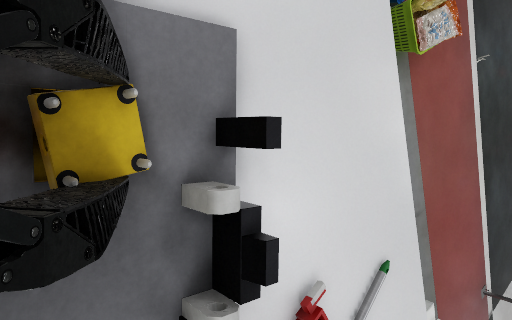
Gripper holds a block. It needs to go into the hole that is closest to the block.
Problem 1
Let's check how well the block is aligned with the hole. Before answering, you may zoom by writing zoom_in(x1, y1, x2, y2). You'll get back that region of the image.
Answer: zoom_in(0, 50, 180, 230)
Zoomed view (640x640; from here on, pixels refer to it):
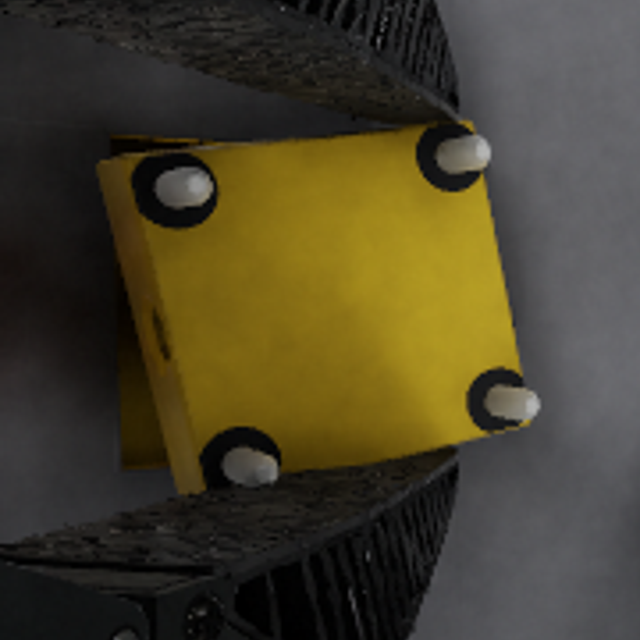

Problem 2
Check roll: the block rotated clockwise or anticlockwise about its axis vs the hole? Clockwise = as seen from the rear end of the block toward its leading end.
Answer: anticlockwise

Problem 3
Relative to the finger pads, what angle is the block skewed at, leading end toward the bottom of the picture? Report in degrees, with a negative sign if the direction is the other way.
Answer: 0.2

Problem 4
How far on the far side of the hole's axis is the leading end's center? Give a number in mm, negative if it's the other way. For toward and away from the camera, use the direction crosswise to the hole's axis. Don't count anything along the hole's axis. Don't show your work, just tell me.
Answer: 0.6

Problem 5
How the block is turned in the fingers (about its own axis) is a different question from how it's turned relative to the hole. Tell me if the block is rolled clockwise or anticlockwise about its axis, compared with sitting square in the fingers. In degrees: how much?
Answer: 12.2 deg anticlockwise

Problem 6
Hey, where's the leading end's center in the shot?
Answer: (307, 302)

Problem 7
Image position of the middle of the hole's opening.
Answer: (296, 303)

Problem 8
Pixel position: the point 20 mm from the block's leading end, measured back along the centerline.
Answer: (352, 304)

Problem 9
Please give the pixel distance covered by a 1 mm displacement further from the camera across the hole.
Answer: 7.1

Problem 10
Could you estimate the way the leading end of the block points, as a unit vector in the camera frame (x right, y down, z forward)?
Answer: [-0.65, -0.06, 0.76]

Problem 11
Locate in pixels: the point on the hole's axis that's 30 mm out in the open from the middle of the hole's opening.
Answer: (362, 307)

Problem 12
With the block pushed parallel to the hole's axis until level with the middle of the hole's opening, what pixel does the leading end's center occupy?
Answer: (300, 301)

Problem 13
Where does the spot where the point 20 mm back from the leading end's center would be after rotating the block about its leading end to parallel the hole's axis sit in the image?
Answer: (351, 304)
